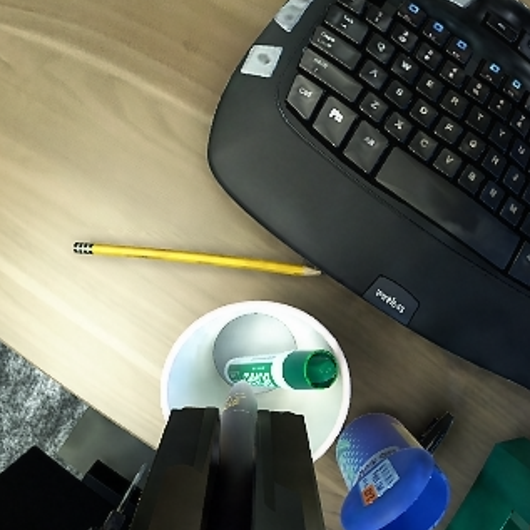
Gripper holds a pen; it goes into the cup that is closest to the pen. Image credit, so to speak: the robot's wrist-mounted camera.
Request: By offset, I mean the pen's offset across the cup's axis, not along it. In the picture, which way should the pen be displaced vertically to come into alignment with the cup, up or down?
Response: Down
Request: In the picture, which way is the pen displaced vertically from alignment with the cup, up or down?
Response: Up
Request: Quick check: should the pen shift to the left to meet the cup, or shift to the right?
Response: It should shift to the right.
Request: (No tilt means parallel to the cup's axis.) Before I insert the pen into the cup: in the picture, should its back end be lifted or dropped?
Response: Dropped
